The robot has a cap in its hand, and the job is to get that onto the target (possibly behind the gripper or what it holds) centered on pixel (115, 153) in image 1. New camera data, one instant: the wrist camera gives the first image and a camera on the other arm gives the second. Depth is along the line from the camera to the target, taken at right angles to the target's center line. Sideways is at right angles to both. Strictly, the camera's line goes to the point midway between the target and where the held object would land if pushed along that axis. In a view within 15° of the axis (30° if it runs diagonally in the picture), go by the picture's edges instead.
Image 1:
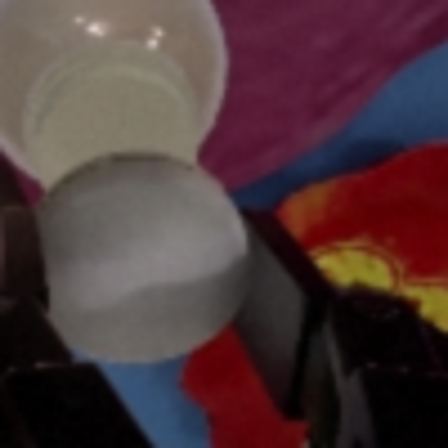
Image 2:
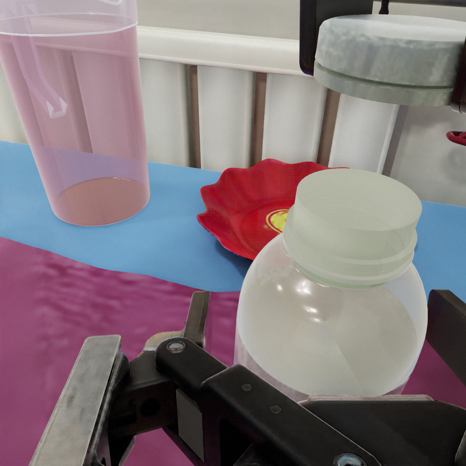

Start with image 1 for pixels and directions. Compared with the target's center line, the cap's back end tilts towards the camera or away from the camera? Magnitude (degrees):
0°
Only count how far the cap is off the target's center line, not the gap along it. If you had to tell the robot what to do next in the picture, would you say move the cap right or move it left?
I'd say move it right.
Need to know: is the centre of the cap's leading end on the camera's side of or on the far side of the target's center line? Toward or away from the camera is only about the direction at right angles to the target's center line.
far side
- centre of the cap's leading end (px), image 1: (130, 244)
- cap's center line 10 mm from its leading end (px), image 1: (137, 274)
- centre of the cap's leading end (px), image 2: (394, 79)
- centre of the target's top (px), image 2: (357, 195)
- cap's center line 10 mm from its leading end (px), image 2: (405, 34)
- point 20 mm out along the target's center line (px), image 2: (372, 128)
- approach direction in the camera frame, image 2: [-0.01, 0.81, 0.59]
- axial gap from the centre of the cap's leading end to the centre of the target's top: 31.8 mm
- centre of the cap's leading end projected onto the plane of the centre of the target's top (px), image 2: (366, 192)
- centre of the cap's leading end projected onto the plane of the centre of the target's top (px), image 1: (111, 167)
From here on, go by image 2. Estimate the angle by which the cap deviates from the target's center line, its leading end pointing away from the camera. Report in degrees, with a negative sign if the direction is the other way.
0
